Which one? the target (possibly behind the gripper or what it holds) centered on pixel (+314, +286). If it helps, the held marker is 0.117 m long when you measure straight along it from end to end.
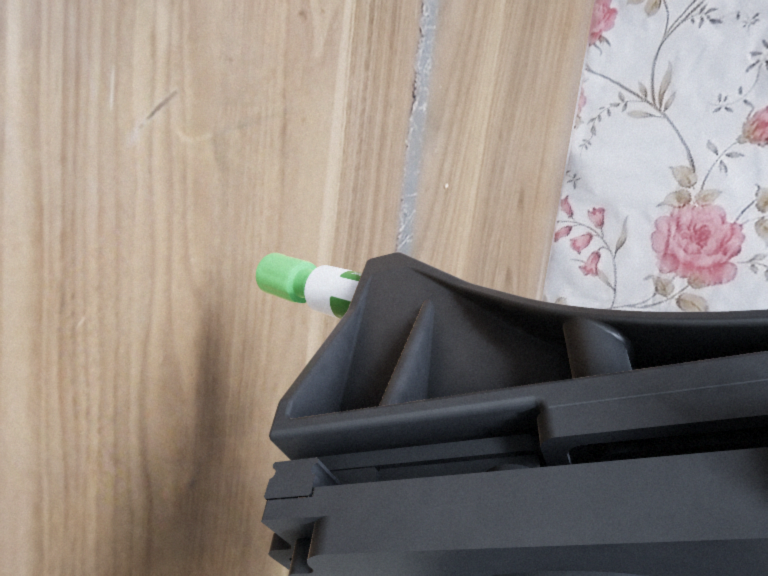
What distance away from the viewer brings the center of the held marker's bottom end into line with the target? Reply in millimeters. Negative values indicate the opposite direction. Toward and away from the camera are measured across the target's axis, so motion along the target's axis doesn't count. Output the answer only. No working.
3.2
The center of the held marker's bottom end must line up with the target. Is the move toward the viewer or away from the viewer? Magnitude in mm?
Away, 3.2 mm
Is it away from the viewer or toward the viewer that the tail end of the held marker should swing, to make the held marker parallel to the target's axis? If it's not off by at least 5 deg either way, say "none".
none
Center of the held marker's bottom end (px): [322, 288]
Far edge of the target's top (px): [324, 289]
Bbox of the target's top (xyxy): [303, 272, 325, 299]
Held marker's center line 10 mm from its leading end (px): [340, 293]
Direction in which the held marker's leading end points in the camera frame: [-0.73, -0.17, 0.66]
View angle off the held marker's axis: 42 deg
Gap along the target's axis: 8.0 mm
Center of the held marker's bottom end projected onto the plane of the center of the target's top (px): [308, 284]
